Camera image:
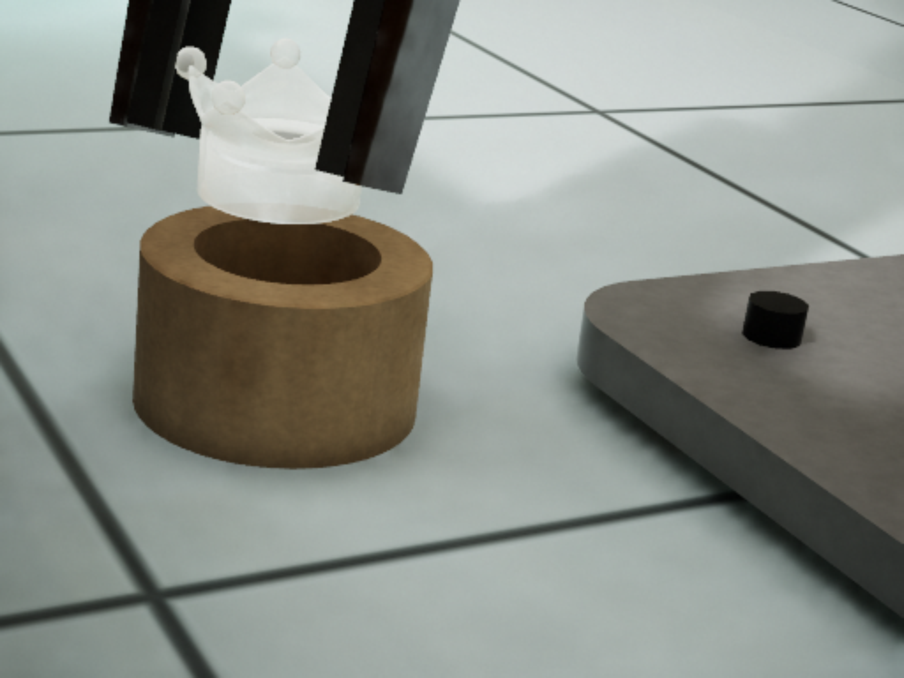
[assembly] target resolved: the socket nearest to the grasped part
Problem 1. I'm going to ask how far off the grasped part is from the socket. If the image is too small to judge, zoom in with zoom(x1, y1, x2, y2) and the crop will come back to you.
zoom(110, 40, 530, 460)
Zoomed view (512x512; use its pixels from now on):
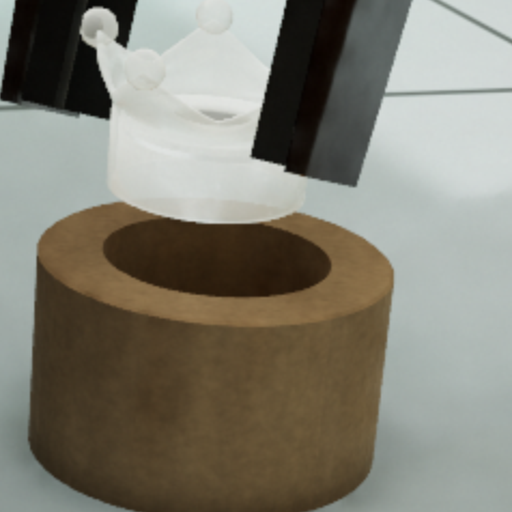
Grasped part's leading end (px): x=206, y=189
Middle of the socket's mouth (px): x=217, y=255
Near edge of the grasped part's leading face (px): x=203, y=223
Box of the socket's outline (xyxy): [102, 216, 331, 297]
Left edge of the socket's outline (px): x=102, y=245
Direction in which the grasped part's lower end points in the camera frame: [-0.12, 0.91, 0.39]
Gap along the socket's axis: 1.37 cm
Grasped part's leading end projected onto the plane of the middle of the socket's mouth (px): x=201, y=255
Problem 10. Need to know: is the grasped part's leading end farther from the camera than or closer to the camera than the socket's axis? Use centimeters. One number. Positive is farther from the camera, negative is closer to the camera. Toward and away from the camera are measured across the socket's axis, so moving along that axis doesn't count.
-0.12
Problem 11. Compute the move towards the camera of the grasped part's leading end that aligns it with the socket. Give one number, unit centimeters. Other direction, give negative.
-0.12
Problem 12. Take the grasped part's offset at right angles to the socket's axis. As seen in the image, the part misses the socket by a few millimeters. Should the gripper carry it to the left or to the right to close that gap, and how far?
To the right, 3.2 mm
